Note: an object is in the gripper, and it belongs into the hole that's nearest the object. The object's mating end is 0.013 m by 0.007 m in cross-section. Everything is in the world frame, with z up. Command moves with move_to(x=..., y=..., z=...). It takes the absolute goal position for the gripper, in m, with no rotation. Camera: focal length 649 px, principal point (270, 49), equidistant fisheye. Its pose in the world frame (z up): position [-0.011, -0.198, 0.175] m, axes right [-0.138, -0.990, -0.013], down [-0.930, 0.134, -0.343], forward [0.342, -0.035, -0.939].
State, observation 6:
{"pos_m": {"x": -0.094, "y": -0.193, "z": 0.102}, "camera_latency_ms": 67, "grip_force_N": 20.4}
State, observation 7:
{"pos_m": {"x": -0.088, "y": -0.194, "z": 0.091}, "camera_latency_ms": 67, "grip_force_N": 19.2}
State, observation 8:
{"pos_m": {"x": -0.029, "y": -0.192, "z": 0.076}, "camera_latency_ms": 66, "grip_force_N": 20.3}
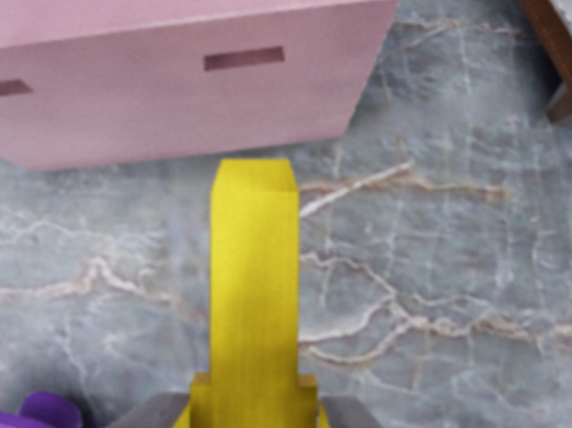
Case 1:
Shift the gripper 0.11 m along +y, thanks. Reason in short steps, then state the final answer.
Now at {"x": -0.029, "y": -0.192, "z": 0.076}
Move by {"x": 0.000, "y": 0.110, "z": 0.000}
x: -0.029 + 0.000 = -0.029
y: -0.192 + 0.110 = -0.082
z: 0.076 + 0.000 = 0.076
=> move_to(x=-0.029, y=-0.082, z=0.076)
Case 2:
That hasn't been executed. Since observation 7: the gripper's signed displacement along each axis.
{"x": 0.059, "y": 0.002, "z": -0.015}
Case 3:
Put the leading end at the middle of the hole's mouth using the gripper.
move_to(x=-0.011, y=-0.192, z=0.072)
